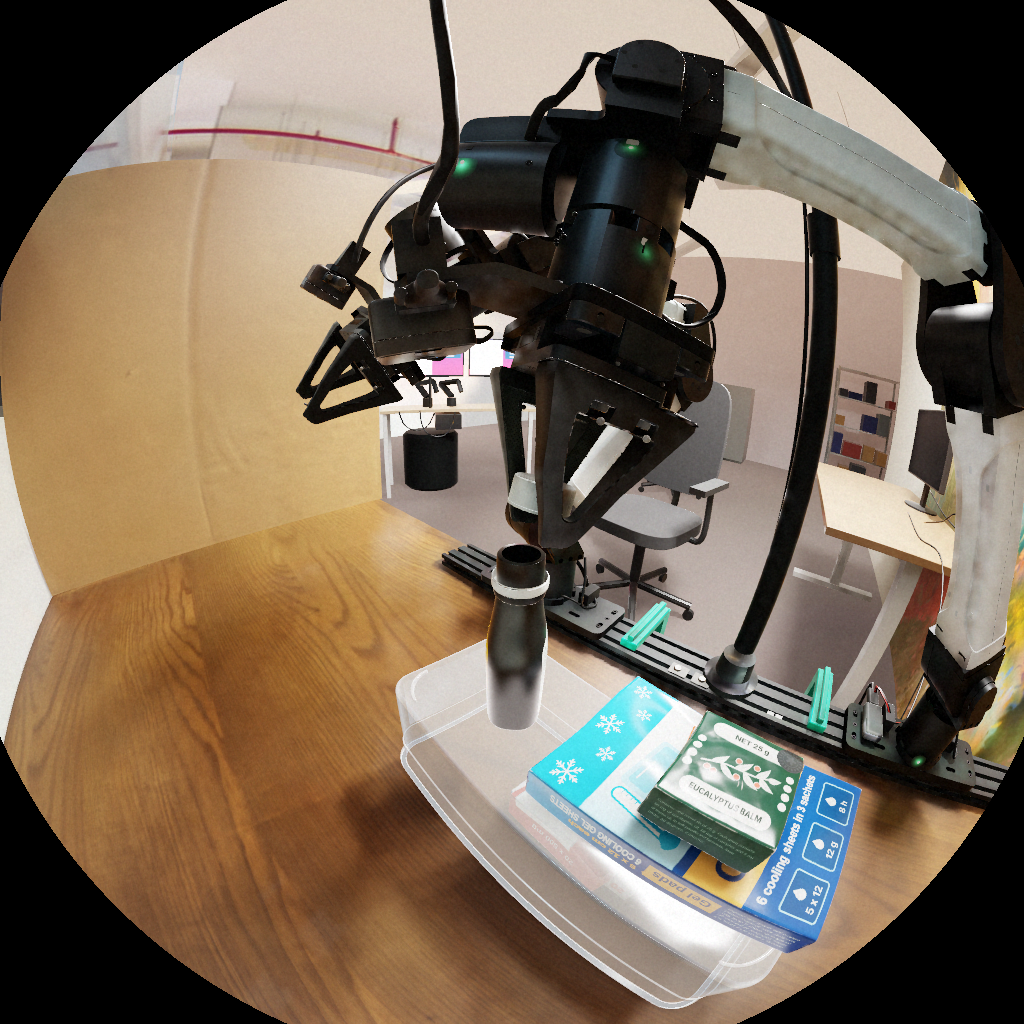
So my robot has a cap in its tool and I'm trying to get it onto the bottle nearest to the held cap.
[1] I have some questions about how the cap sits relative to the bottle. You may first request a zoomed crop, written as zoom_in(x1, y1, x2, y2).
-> zoom_in(480, 460, 620, 600)
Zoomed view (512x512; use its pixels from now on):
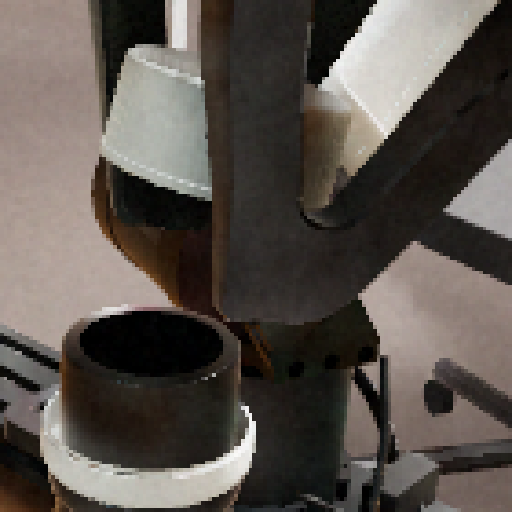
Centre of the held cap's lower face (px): (214, 177)
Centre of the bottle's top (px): (151, 341)
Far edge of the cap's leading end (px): (210, 154)
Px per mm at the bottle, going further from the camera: 3.3
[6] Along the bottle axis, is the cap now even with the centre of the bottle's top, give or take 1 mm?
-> No
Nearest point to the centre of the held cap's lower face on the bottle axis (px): (159, 171)
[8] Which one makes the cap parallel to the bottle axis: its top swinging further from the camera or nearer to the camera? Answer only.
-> Nearer
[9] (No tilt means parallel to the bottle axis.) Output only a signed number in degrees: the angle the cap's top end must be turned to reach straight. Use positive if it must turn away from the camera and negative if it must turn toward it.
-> -9
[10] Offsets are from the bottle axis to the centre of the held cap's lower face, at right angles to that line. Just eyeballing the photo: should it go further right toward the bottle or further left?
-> It should go further left.
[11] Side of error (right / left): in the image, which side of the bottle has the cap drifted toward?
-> Right
